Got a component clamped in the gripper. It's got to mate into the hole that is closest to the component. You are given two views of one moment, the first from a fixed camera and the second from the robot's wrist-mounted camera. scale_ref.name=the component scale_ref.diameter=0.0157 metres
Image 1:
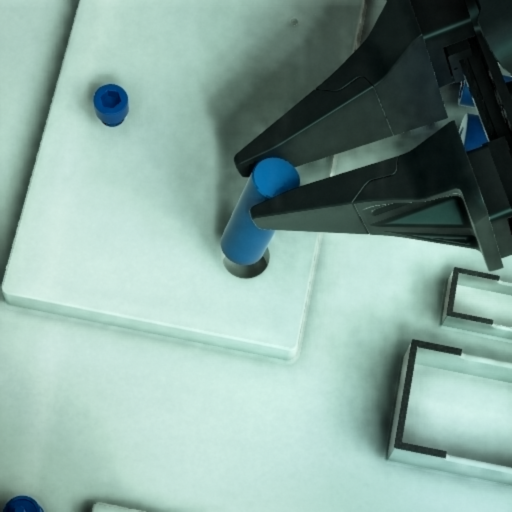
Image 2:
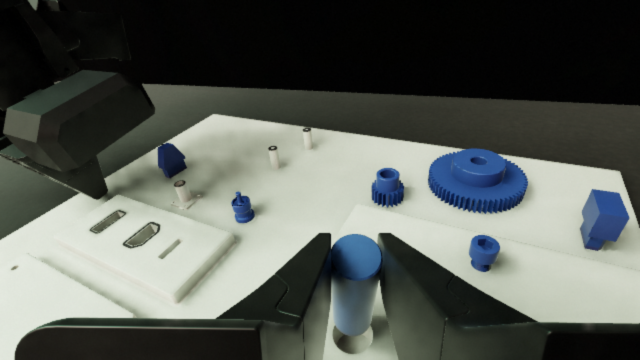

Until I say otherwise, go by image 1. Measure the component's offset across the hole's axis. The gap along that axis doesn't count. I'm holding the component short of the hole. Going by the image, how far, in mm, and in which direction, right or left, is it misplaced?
1.5 mm, left
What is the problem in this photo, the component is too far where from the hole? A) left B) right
A
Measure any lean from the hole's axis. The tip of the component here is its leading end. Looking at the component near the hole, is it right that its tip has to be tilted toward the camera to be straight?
No
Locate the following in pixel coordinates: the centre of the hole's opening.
(245, 255)
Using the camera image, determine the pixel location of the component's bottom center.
(242, 245)
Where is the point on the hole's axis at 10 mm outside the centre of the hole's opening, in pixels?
(246, 245)
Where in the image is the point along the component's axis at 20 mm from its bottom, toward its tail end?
(255, 219)
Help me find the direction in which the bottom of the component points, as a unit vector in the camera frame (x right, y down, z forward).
[-0.23, 0.43, 0.87]
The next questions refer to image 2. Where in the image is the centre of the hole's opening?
(352, 333)
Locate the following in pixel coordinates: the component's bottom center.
(352, 316)
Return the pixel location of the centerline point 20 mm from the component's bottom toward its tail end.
(353, 295)
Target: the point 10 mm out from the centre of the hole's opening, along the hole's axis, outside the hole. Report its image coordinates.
(351, 320)
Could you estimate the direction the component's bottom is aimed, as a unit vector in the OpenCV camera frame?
[0.05, 0.68, 0.73]
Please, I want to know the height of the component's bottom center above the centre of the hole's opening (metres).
0.0104
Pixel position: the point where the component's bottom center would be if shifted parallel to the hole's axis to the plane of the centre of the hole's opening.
(353, 330)
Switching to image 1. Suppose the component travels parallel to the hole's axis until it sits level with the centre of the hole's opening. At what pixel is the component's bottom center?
(241, 255)
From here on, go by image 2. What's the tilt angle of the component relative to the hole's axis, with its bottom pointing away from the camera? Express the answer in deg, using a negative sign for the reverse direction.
12.2
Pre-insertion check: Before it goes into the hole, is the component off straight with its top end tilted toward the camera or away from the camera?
Its top end is tilted 12.2° toward the camera.
